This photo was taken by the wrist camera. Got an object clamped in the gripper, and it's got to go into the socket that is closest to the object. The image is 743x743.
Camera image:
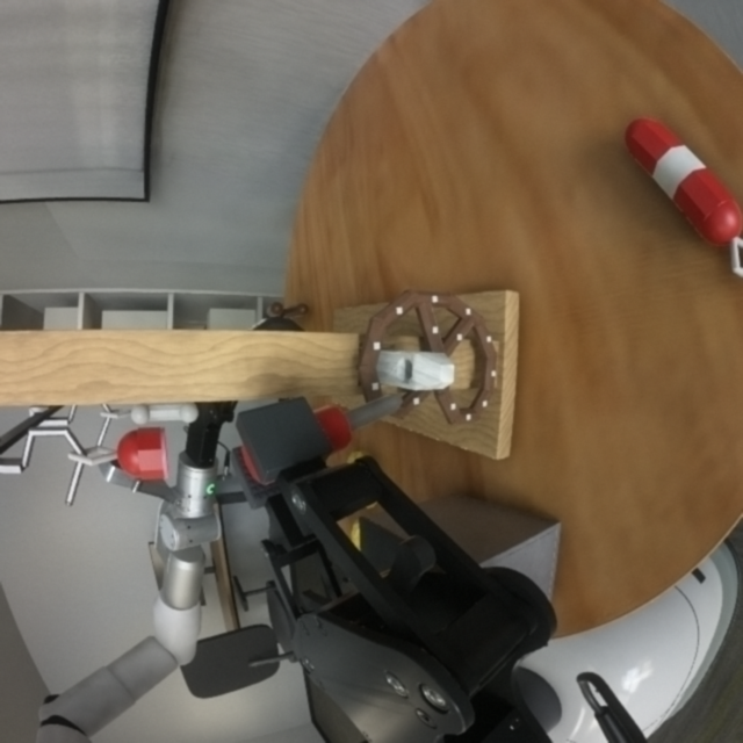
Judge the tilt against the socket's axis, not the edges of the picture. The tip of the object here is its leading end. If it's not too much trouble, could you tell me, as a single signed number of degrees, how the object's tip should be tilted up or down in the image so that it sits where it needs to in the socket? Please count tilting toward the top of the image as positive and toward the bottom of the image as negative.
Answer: -14°
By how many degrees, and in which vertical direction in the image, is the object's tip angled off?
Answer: 14° up
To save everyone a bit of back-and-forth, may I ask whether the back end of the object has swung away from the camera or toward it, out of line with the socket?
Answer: Toward
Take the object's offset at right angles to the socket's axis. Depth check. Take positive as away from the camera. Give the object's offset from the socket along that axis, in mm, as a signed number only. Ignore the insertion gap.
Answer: -5
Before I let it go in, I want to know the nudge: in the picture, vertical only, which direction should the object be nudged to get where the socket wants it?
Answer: Up
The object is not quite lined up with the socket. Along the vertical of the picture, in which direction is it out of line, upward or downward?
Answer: Downward
